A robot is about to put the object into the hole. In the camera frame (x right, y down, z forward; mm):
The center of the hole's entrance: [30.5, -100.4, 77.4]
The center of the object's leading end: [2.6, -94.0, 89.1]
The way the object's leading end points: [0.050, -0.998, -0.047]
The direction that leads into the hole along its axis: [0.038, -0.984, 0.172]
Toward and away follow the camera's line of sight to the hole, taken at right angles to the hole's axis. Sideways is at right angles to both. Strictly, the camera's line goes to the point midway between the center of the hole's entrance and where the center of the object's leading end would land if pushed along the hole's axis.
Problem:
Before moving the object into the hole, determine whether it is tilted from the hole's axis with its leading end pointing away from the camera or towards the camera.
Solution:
Towards
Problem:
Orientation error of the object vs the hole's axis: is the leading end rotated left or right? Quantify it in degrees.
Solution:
3° right
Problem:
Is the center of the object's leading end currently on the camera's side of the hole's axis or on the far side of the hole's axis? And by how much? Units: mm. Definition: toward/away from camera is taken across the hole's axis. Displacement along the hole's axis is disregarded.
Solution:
7 mm to the far side
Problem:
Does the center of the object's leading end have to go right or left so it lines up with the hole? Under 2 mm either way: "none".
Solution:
Right
